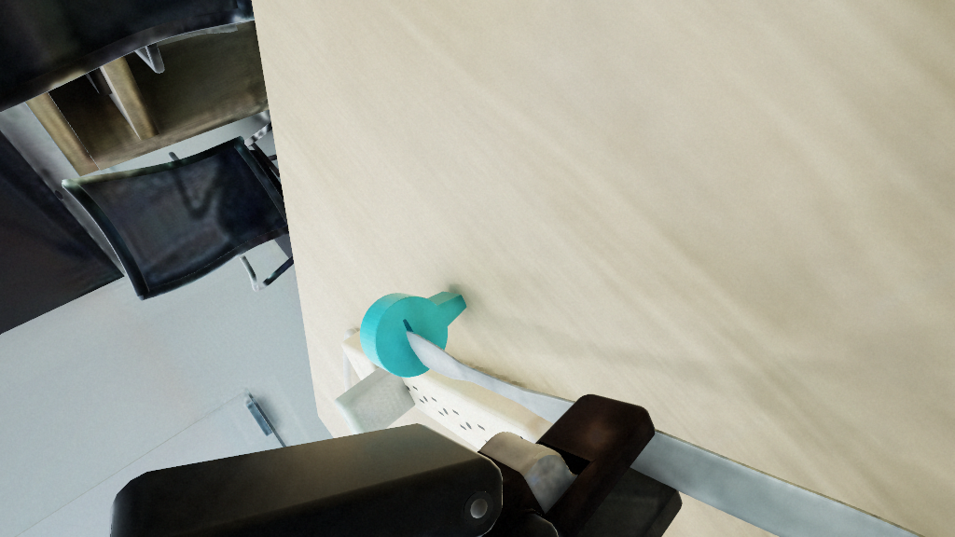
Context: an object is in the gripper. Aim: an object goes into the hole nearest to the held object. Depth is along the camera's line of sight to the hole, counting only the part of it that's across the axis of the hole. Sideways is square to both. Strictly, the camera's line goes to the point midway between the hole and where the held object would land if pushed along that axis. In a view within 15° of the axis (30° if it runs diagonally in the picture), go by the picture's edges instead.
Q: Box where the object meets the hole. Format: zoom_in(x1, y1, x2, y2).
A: zoom_in(340, 270, 510, 440)
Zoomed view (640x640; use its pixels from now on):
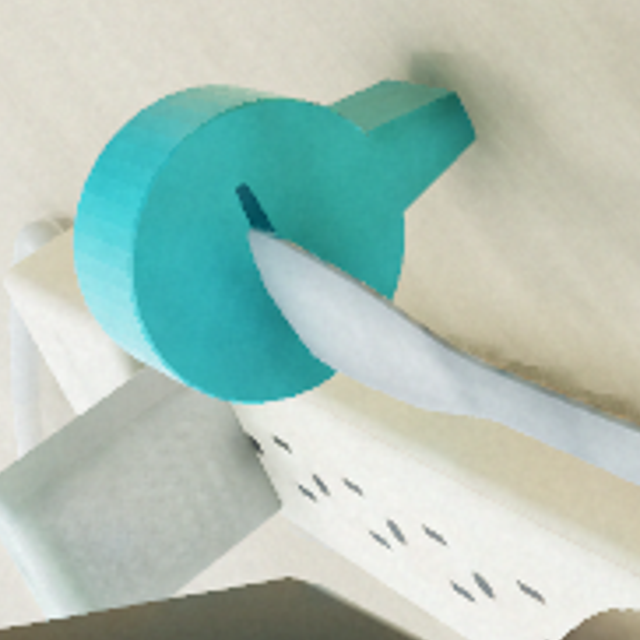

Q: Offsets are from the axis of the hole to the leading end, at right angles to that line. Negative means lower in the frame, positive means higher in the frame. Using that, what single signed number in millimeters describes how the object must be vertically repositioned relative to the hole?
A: +4.6 mm

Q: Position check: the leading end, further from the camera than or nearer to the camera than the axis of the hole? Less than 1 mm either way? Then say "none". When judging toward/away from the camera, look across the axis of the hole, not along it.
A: none

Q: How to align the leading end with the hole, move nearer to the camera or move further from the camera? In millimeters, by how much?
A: further, 0.3 mm

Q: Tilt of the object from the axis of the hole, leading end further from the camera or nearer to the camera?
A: further
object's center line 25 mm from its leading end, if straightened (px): (357, 320)
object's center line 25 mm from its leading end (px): (347, 317)
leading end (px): (270, 285)
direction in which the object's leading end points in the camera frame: [-0.51, -0.03, 0.86]
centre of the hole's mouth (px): (275, 251)
